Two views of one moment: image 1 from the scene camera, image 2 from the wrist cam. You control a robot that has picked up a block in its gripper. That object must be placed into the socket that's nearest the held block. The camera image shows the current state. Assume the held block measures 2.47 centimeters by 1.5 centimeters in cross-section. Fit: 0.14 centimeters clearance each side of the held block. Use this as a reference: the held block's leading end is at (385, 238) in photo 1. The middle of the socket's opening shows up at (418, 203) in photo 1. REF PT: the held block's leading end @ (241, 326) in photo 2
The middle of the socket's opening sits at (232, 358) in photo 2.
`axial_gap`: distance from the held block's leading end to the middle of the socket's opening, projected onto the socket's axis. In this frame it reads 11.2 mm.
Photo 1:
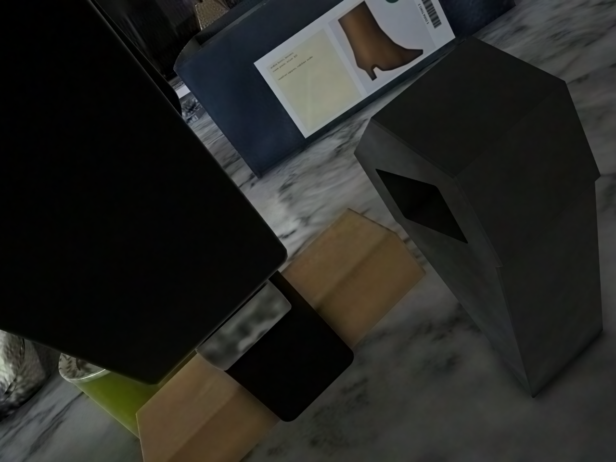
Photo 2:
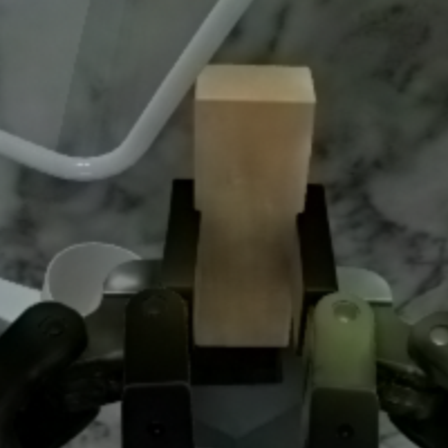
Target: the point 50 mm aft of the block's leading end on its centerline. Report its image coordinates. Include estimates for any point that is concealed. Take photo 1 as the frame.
(240, 380)

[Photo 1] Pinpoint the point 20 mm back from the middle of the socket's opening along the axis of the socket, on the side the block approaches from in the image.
(359, 255)

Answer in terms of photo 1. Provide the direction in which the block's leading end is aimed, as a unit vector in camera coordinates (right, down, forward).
[0.72, -0.69, 0.10]

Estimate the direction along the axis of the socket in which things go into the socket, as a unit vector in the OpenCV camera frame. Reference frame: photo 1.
[0.76, -0.64, 0.15]

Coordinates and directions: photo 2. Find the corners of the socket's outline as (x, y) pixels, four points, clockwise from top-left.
(183, 334), (279, 332), (283, 383), (183, 386)

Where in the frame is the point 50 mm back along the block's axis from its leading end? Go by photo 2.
(249, 179)

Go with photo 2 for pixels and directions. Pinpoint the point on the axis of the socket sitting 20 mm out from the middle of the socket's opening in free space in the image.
(233, 314)

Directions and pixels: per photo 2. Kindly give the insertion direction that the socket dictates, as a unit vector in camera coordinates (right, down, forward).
[-0.06, 0.68, 0.74]

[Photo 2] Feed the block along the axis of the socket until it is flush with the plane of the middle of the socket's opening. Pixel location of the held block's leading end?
(240, 350)

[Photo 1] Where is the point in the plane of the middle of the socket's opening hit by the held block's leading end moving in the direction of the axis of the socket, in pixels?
(418, 209)

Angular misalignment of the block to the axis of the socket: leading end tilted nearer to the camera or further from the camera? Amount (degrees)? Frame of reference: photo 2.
Nearer, 5°

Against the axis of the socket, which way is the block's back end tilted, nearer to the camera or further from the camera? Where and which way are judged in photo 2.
Further

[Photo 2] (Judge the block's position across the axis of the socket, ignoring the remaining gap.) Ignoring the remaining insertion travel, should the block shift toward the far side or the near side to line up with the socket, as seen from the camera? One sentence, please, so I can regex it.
It should shift toward the near side.

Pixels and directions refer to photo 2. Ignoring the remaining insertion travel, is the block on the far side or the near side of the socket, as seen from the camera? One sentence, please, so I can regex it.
It is on the far side.

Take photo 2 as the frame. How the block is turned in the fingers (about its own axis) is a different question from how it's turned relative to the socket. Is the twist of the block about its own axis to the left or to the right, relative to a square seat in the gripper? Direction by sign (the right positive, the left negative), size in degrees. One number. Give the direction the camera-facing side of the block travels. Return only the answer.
1

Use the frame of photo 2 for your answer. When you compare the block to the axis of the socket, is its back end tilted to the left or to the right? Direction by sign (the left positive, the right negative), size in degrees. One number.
-1

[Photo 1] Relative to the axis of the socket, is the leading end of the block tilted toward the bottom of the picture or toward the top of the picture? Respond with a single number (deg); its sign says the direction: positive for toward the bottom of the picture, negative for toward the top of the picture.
-3
